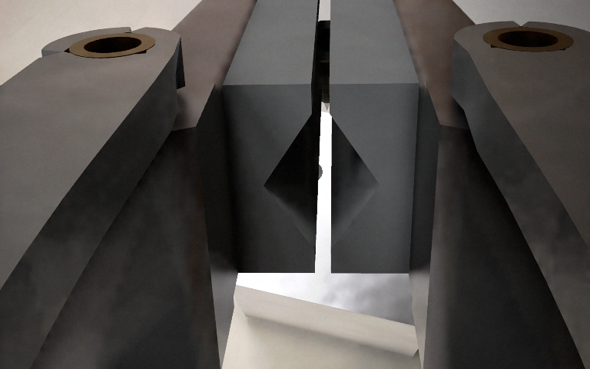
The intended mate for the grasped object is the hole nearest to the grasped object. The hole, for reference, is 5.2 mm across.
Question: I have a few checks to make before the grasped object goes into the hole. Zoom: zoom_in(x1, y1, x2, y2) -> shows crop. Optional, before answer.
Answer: zoom_in(220, 0, 450, 230)
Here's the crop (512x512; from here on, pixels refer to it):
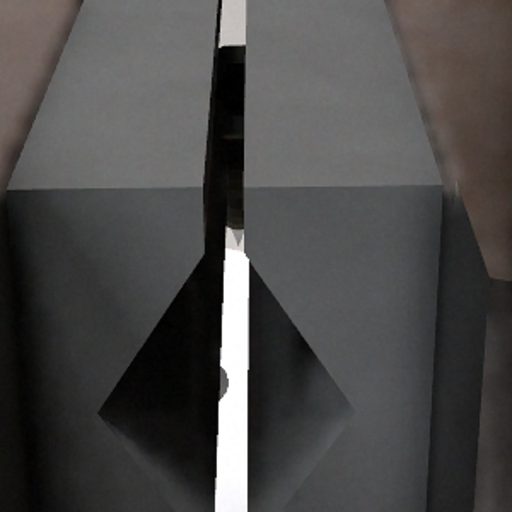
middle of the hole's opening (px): [204, 382]
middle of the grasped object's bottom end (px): [238, 246]
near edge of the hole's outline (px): [205, 405]
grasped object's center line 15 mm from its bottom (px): [237, 167]
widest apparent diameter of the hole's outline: 50 px
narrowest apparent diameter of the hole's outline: 45 px
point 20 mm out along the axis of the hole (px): [198, 299]
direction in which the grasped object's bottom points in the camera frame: [0.05, 0.32, 0.95]
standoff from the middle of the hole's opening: 3.0 cm
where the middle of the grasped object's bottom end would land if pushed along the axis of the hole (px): [241, 379]
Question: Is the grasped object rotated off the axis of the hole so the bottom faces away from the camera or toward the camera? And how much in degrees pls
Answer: 3° away
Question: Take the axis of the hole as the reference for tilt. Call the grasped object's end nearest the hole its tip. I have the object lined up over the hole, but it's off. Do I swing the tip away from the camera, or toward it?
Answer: Toward the camera.
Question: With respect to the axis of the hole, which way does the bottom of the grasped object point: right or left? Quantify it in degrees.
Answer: 0°
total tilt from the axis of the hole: 3°
